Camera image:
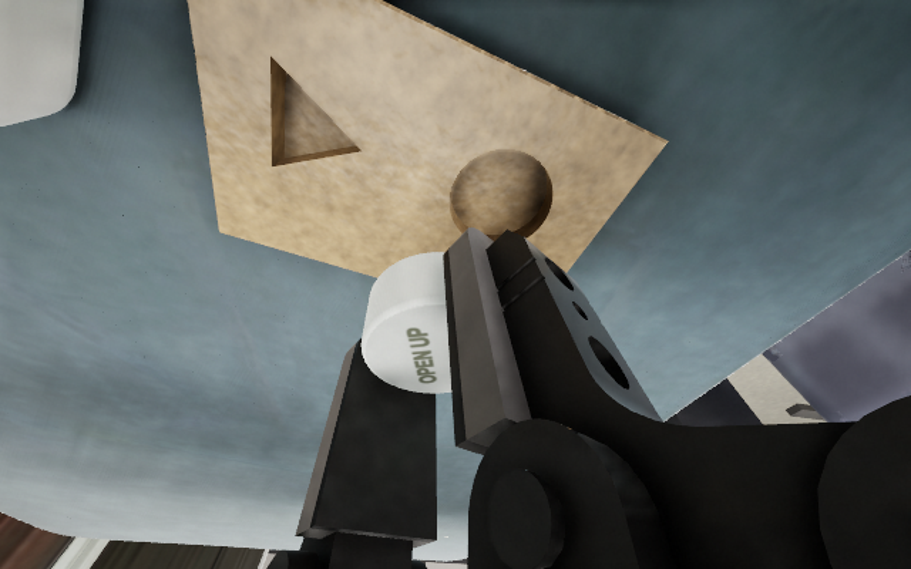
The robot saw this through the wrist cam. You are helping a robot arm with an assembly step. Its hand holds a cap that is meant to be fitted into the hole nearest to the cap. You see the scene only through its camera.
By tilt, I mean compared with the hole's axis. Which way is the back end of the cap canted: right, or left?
It's canted right.

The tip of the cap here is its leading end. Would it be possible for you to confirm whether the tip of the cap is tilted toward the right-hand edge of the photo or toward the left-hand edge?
It is tilted toward the left-hand edge.

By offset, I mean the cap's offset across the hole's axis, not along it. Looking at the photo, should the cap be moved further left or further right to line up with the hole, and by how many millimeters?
Further right, 19 mm

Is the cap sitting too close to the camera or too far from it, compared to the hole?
Too far

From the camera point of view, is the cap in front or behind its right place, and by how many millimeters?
Behind, 5 mm
